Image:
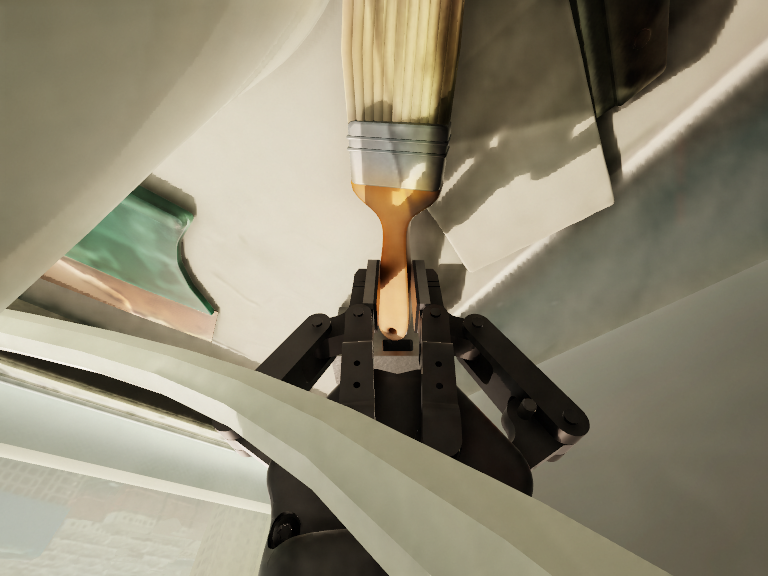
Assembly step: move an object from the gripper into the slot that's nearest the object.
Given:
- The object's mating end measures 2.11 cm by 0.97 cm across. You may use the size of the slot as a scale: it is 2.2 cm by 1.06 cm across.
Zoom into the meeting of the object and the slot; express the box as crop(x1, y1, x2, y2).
crop(290, 240, 450, 400)
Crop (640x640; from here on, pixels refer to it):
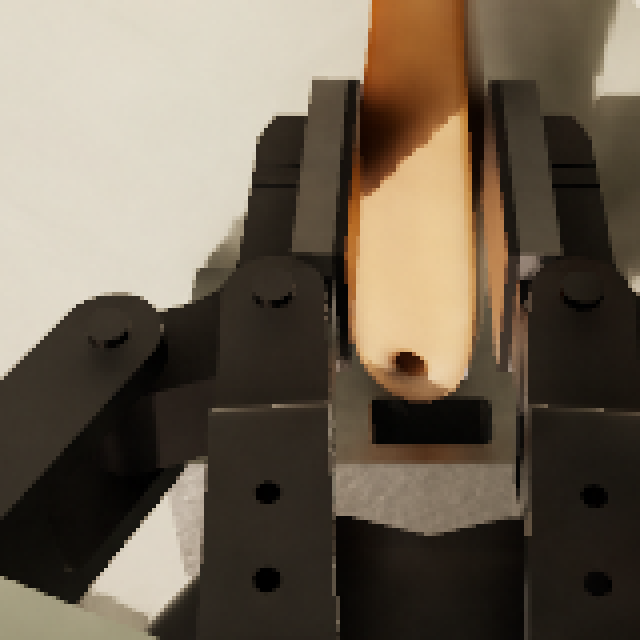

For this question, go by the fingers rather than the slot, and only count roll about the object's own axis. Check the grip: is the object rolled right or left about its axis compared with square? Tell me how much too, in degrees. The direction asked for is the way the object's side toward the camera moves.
14° left

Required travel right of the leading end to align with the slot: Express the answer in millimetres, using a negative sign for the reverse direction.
2.3

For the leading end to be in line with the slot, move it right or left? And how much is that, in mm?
2.3 mm right

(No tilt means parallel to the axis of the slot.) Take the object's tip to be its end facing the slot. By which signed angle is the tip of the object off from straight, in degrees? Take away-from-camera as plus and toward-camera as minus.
+3°

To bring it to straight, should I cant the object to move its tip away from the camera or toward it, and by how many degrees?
Tip toward the camera, 3°

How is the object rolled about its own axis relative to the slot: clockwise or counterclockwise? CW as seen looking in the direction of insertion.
clockwise

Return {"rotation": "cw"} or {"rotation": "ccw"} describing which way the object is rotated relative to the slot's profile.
{"rotation": "cw"}

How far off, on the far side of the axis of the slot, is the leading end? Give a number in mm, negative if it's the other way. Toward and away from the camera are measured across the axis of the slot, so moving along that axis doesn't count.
7.5

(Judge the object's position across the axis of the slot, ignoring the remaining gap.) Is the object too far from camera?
Yes
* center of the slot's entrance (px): [430, 421]
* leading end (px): [417, 384]
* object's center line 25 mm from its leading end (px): [417, 292]
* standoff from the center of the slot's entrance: 1.1 mm
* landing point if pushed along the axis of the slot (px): [417, 388]
